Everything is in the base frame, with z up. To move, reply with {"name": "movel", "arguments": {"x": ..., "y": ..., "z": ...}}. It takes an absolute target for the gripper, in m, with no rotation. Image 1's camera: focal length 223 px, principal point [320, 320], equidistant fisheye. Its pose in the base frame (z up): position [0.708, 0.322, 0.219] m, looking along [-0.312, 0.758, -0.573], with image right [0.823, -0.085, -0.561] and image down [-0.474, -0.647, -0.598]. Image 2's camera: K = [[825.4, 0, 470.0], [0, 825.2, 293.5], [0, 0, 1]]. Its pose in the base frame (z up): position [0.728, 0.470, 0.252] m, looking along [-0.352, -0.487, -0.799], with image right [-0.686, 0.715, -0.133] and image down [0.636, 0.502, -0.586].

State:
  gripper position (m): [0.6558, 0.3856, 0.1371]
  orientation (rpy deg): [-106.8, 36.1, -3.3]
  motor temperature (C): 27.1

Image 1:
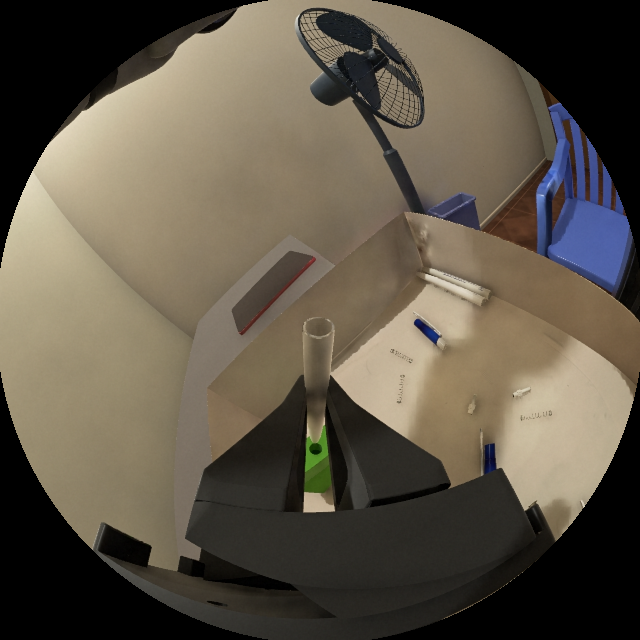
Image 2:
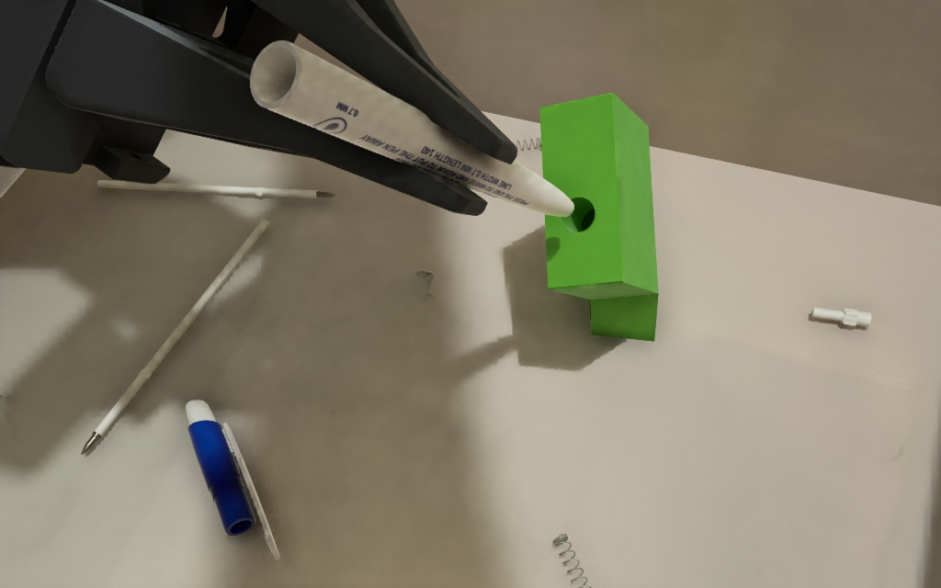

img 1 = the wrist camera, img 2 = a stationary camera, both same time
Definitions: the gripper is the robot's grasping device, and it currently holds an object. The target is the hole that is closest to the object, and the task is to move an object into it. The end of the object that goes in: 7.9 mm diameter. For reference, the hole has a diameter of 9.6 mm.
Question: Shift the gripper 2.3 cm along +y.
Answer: {"name": "movel", "arguments": {"x": 0.6558, "y": 0.4086, "z": 0.1371}}

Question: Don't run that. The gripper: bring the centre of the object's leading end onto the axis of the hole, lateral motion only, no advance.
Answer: {"name": "movel", "arguments": {"x": 0.6561, "y": 0.3838, "z": 0.1370}}
